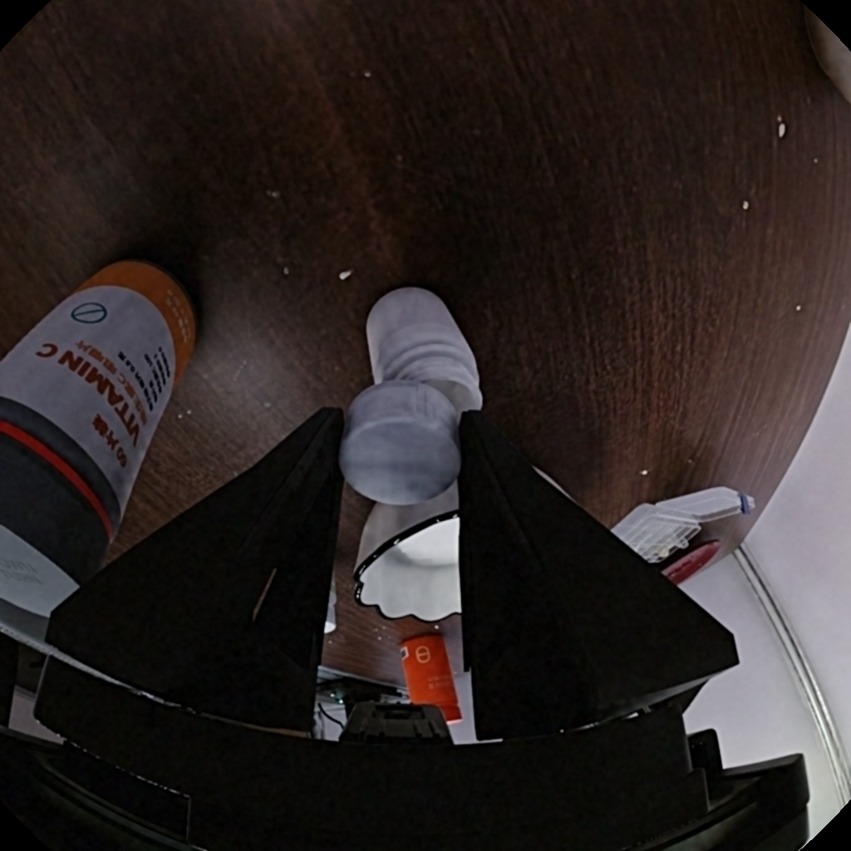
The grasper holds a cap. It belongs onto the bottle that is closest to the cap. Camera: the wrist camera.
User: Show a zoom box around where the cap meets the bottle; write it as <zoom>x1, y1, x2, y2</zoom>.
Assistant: <zoom>210, 270, 500, 560</zoom>
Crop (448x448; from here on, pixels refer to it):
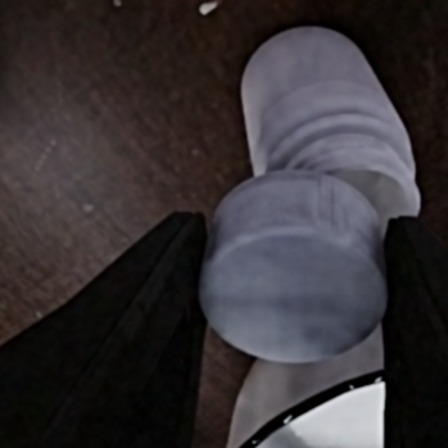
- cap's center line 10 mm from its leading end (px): (293, 281)
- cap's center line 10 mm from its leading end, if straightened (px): (305, 283)

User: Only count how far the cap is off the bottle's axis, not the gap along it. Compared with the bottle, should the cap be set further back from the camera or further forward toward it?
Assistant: Further back

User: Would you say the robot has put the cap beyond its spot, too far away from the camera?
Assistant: No
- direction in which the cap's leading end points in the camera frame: [-0.01, -0.62, 0.78]
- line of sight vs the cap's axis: 39°
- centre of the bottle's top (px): (353, 220)
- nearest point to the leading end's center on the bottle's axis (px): (359, 239)
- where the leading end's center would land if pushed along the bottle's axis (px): (291, 223)
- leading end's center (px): (295, 242)
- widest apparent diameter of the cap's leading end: 172 px
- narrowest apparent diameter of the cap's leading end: 135 px

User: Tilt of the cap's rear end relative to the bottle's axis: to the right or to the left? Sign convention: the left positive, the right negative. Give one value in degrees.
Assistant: +9

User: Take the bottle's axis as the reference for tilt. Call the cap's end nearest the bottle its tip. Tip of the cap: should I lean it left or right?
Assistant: Left.
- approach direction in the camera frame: [-0.19, -0.66, 0.73]

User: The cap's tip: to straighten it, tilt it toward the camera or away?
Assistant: Toward, by 6°.

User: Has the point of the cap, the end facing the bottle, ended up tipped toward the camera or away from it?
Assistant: Away from it
